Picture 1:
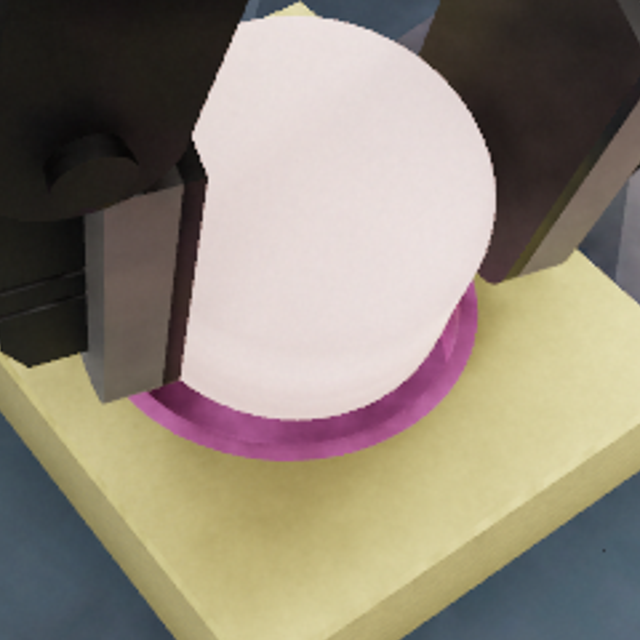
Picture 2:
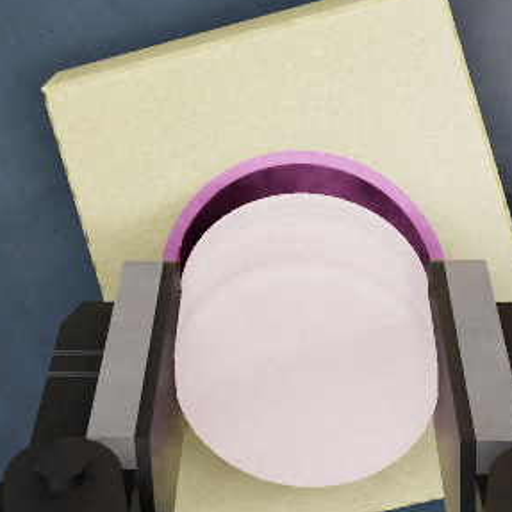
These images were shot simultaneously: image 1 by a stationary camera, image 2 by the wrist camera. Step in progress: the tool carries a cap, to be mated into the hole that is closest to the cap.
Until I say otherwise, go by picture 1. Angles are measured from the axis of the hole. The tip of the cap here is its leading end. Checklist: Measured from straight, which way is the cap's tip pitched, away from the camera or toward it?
The tip is pitched 14° away from the camera.

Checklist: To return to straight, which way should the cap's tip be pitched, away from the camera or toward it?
The tip should be pitched 14° toward the camera.

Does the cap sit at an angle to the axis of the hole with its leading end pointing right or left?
Left

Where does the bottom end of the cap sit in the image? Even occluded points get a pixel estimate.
(287, 261)

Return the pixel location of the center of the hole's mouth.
(284, 297)

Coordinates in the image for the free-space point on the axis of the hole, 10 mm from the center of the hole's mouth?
(287, 227)

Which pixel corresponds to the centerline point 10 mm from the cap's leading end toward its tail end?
(303, 210)

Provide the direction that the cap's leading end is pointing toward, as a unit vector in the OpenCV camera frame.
[-0.17, 0.32, 0.93]

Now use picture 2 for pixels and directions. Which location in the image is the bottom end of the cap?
(304, 301)

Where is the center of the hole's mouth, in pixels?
(302, 292)

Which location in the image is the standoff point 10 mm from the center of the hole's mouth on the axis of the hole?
(301, 316)

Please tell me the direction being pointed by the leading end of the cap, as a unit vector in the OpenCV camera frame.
[0.12, -0.33, 0.94]

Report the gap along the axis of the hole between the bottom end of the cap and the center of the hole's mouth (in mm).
4.8

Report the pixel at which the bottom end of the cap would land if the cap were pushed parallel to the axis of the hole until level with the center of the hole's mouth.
(304, 290)

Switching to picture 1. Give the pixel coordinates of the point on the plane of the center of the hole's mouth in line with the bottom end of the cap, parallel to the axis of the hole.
(285, 294)

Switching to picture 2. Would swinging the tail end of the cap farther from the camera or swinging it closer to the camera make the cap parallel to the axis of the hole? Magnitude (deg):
16 deg closer

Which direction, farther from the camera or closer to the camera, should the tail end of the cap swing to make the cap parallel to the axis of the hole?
Closer
